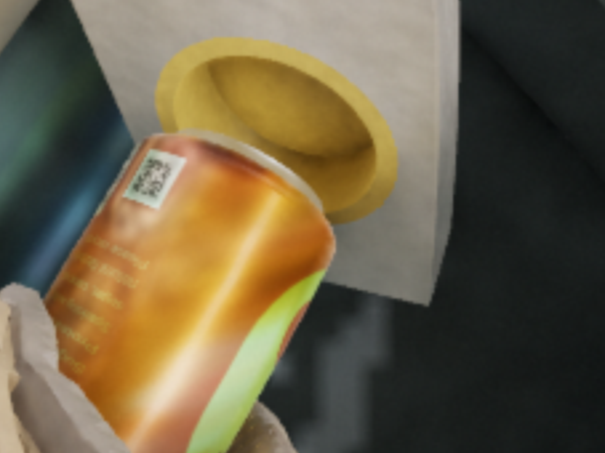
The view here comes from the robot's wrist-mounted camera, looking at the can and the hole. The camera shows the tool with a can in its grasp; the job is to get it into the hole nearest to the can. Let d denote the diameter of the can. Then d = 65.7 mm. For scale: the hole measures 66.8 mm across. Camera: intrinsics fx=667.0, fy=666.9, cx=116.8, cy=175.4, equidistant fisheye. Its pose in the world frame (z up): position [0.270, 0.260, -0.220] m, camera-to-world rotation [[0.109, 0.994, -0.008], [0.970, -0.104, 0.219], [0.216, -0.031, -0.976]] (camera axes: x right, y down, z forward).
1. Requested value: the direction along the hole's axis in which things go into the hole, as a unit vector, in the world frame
[-0.68, 0.65, -0.35]
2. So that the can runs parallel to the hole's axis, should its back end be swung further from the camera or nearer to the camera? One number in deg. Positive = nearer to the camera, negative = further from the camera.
+18
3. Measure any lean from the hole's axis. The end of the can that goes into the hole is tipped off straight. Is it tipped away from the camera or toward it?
toward
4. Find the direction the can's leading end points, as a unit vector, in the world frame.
[-0.78, 0.62, -0.05]
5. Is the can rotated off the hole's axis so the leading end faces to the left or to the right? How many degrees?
1 degree right
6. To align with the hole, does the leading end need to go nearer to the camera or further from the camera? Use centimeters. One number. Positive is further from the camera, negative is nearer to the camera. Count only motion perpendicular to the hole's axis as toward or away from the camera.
-0.02
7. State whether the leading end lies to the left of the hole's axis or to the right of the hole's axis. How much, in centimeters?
0.16 cm left
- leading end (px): x=249, y=174
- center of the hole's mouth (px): x=271, y=142
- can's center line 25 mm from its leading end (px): x=208, y=248
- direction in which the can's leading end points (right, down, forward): [0.51, -0.84, 0.19]
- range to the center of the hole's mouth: 20.5 cm
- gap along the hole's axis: 1.45 cm
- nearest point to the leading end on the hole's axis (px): x=254, y=176
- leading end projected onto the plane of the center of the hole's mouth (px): x=266, y=140
